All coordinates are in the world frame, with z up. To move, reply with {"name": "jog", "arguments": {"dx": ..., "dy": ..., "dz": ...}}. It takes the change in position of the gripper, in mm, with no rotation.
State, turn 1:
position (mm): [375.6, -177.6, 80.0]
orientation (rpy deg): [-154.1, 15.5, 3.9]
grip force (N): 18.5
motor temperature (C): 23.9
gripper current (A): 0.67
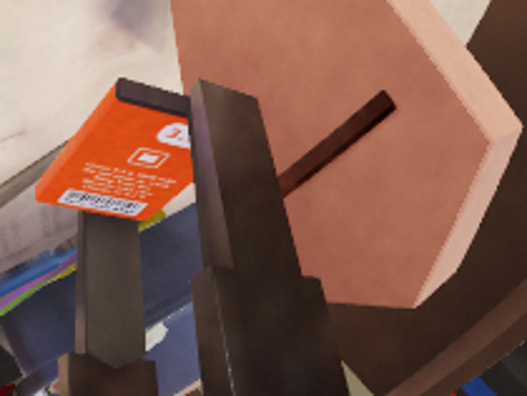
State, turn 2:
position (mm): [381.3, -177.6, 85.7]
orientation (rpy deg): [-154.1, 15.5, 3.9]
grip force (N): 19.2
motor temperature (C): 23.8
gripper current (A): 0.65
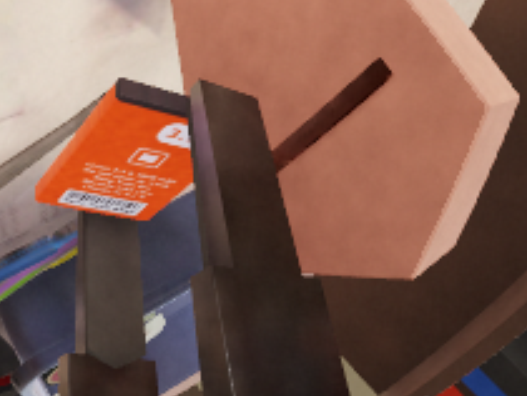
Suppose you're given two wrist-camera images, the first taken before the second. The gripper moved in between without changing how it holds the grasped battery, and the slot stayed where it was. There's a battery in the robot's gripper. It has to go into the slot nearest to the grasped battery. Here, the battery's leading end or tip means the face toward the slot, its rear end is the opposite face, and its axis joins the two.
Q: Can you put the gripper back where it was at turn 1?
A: {"name": "jog", "arguments": {"dx": -5.7, "dy": 0.0, "dz": -5.7}}
